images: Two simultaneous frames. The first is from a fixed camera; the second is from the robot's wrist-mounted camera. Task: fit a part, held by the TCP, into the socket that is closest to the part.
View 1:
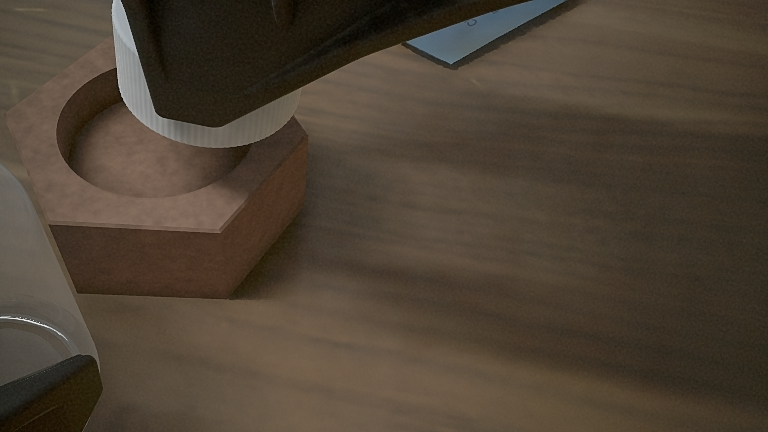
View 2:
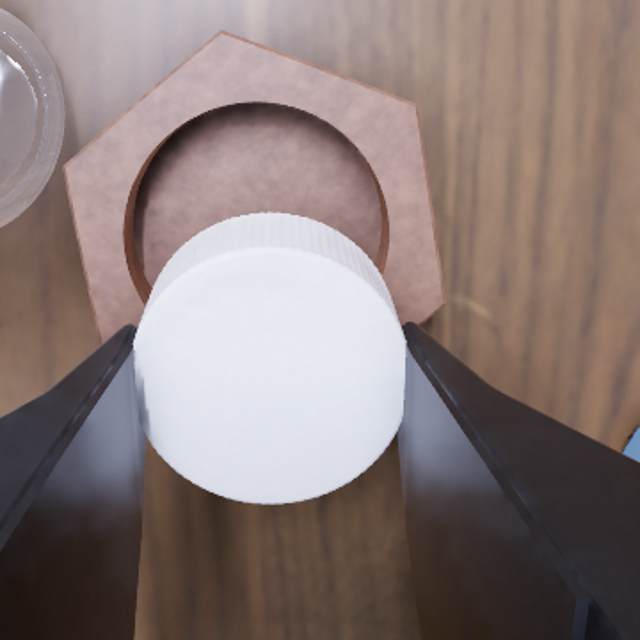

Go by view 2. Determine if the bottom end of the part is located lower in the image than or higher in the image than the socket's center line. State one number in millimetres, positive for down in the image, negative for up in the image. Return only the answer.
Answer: +12.3
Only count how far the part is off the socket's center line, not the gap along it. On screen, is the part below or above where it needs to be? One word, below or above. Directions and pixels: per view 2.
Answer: below
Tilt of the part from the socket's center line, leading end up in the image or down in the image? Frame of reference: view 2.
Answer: Up
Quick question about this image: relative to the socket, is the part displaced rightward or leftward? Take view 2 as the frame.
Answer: It's displaced rightward.
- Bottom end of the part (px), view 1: [212, 81]
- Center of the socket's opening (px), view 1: [159, 123]
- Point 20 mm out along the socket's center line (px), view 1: [146, 52]
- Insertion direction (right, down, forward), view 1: [-0.13, 0.60, 0.79]
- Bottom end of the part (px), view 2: [270, 334]
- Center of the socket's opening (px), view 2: [256, 236]
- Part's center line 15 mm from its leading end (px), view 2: [270, 376]
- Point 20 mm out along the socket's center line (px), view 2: [253, 261]
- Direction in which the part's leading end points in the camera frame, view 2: [-0.11, -0.32, 0.94]
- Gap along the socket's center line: 13.6 mm
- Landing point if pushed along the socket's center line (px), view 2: [270, 311]
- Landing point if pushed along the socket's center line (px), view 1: [216, 126]
